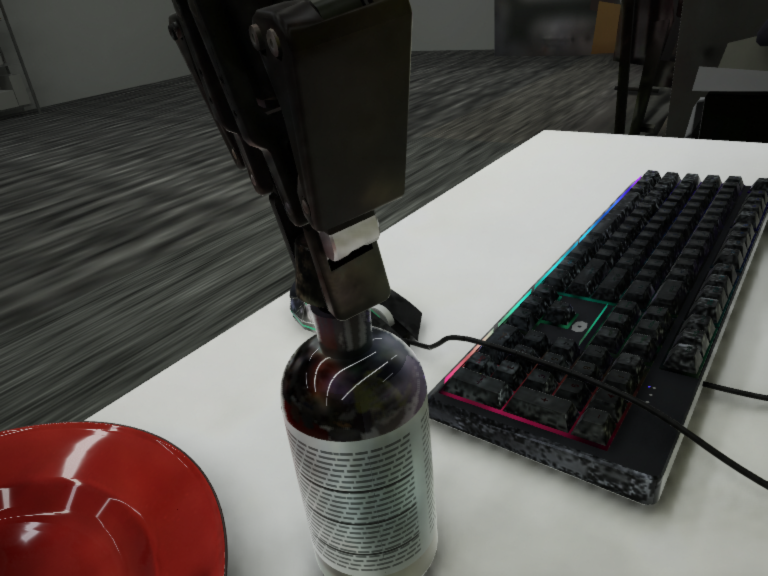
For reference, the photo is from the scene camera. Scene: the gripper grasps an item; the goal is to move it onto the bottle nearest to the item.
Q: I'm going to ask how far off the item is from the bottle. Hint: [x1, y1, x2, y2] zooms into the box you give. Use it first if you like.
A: [260, 260, 380, 380]
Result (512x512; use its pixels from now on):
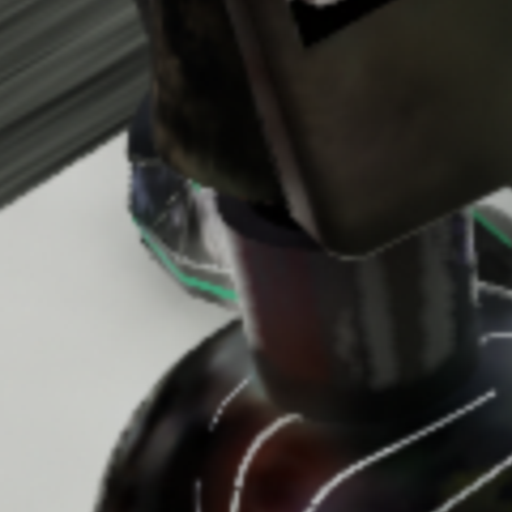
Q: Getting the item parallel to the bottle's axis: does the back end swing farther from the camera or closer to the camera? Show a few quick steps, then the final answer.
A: If it were straight, the item would be seen about 62° from end-on
It's seen about 66° from end-on
Its back end leans 66 - 62 = 4° farther from the camera, so its lower end points closer to the camera
Answer: Closer
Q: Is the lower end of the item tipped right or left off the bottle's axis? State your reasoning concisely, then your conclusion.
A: Lower end at (310, 139)
10 mm back along its center line: (311, 30)
If it were straight, that would be at (294, 34)
The difference has a component of 17.4 px right
At about 12.01 px/mm, that's 17.4 / 12.01 = 1.4 mm
Its back end leans asin(1.4 / 10) = 8° that way, so its lower end points left
Answer: Left
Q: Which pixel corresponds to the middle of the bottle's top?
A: (341, 183)
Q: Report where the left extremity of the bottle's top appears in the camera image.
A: (213, 202)
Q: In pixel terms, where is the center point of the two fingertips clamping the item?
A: (351, 131)
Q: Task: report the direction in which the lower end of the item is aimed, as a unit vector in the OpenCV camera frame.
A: [-0.04, 0.92, 0.40]
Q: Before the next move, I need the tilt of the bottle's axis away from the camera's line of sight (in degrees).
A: 61°
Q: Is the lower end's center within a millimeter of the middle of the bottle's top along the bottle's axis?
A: No
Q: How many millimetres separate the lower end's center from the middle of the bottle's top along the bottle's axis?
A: 5.5 mm
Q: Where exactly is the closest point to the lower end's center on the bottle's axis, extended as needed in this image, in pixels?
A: (333, 127)
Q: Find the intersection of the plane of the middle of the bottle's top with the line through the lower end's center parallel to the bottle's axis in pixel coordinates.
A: (318, 195)
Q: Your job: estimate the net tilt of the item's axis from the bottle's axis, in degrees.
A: 9°
